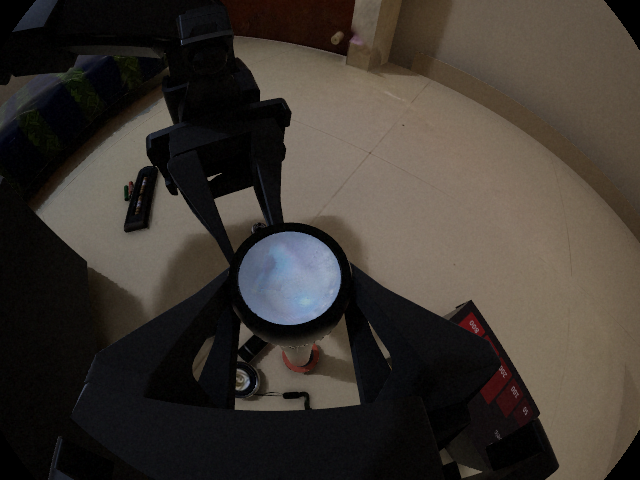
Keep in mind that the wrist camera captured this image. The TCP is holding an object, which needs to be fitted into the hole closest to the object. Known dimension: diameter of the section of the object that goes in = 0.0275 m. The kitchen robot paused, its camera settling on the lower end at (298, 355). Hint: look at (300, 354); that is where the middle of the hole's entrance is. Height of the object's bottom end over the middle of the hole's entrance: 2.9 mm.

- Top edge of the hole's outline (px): (300, 343)
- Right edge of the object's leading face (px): (309, 356)
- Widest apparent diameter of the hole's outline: 23 px
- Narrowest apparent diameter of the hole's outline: 22 px
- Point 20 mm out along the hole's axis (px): (300, 352)
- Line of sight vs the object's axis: 7°
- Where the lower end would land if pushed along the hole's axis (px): (298, 356)
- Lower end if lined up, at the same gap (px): (300, 354)

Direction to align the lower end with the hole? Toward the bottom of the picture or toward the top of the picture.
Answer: Up

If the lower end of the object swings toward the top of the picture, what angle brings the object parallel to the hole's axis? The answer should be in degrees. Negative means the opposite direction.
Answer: +1

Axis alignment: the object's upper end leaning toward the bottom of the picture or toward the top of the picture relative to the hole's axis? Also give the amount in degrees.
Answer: 1° up

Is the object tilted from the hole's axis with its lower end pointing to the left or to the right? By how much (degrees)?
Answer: 1° right
